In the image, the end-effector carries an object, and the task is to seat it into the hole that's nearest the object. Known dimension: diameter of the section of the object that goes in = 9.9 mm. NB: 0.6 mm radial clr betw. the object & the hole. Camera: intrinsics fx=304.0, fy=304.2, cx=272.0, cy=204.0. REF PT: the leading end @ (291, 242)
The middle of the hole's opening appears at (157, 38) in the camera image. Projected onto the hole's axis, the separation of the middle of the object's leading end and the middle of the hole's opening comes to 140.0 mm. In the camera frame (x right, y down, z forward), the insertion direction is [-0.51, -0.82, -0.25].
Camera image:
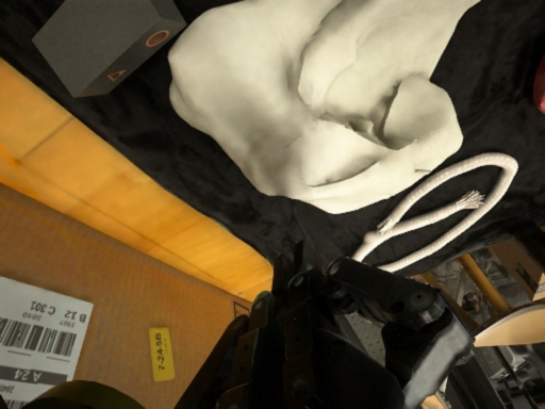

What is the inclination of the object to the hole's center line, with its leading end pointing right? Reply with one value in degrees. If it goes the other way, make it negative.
+1
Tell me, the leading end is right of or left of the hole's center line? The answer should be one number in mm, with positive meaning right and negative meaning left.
+3
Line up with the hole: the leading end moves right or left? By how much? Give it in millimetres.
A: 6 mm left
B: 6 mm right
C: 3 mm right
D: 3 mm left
D
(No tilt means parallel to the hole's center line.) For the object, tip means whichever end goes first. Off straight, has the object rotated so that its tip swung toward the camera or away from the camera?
Away from the camera
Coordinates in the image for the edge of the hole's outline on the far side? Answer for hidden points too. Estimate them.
(159, 41)
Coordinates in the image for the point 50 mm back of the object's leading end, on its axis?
(333, 311)
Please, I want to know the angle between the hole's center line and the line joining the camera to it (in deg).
71°
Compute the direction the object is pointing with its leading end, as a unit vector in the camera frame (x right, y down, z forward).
[-0.52, -0.84, 0.16]
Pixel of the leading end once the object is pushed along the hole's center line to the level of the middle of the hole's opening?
(162, 36)
